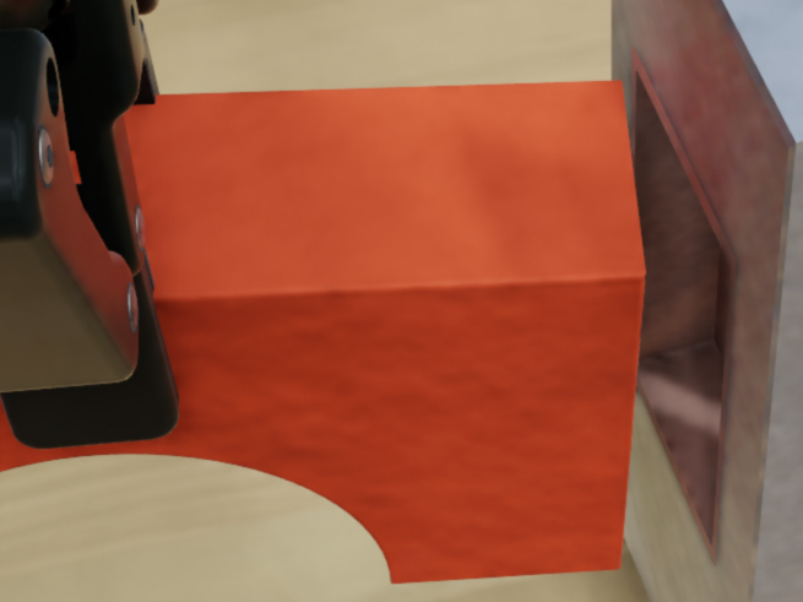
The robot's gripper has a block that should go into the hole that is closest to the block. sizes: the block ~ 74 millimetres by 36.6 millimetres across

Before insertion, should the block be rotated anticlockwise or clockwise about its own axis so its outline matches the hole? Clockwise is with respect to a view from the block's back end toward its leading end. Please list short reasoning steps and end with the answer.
Across its leading end, its midline runs from (610, 242) to (632, 436)
Matched to the hole, that would run from (610, 240) to (632, 438)
So it's rolled about 2° anticlockwise
So: Clockwise
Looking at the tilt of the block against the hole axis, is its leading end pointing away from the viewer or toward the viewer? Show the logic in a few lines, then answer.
If it were straight, the block would be seen about 79° from end-on
It's seen about 85° from end-on
Its back end leans 85 - 79 = 6° away from the viewer, so its leading end points toward the viewer
So: Toward
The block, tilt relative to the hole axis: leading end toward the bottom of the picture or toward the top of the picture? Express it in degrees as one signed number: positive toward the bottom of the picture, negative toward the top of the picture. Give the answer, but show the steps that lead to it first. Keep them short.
Leading end at (621, 335)
50 mm back along its center line: (281, 352)
If it were straight, that would be at (294, 431)
The difference has a component of 79.9 px toward the top of the picture
At about 6.87 px/mm, that's 79.9 / 6.87 = 11.6 mm
Its back end leans asin(11.6 / 50) = 13° that way, so its leading end points toward the bottom of the picture
So: 13
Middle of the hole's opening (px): (676, 320)
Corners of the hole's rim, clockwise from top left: (636, 68), (730, 265), (712, 547), (632, 364)
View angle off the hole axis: 77°
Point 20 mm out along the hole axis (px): (550, 357)
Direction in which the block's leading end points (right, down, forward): [0.99, -0.04, 0.16]
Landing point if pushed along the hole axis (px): (676, 319)
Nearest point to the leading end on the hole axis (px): (621, 336)
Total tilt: 15°
